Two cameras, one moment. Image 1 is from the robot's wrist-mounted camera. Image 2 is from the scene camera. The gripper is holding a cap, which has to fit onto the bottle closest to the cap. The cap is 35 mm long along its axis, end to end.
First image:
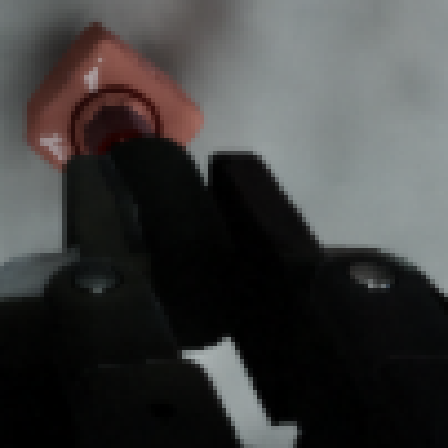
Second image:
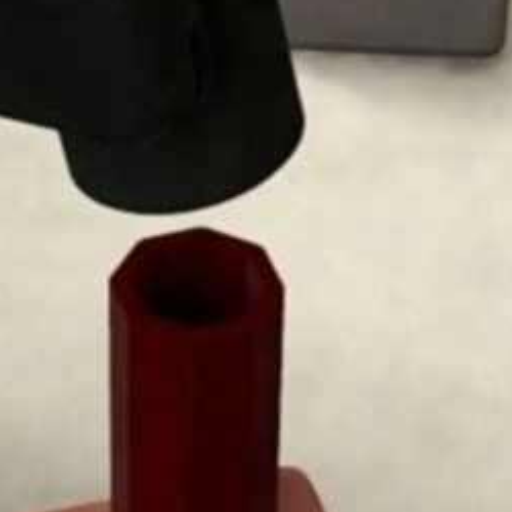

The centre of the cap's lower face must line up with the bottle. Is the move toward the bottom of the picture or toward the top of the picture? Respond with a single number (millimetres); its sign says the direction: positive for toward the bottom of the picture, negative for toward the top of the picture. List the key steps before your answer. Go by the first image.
Leading end at (145, 183), bottle at (128, 165)
Gap along the axis ≈ 14.3 mm
Pushed straight on, it lands at (137, 164)
Its miss has a component of 0.7 px toward the top of the picture
Scale that way ≈ 5.8 px/mm
Offset = 0.7 / 5.8 = 0.1 mm
Answer: 0.1
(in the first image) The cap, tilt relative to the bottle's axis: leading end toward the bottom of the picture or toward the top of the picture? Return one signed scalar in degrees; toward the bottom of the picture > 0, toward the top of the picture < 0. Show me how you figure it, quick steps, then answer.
Leading end at (145, 183)
30 mm back along its center line: (181, 279)
If it were straight, that would be at (167, 235)
The difference has a component of 46.2 px toward the bottom of the picture
At about 7.35 px/mm, that's 46.2 / 7.35 = 6.3 mm
Its back end leans asin(6.3 / 30) = 12° that way, so its leading end points toward the top of the picture
Answer: -12
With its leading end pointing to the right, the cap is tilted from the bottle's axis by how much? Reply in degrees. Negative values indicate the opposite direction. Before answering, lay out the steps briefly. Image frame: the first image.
Leading end at (145, 183)
30 mm back along its center line: (181, 279)
If it were straight, that would be at (167, 235)
The difference has a component of 16.1 px to the right
At about 7.62 px/mm, that's 16.1 / 7.62 = 2.1 mm
Its back end leans asin(2.1 / 30) = 4° that way, so its leading end points to the left
Answer: -4
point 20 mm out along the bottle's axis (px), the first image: (139, 192)
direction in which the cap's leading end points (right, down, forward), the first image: [-0.02, -0.33, 0.95]
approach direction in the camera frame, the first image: [0.06, -0.12, 0.99]
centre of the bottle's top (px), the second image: (196, 283)
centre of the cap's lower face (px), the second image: (186, 143)
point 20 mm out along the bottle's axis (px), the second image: (199, 66)
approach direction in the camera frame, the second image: [-0.03, 0.77, 0.64]
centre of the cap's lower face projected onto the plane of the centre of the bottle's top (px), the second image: (185, 295)
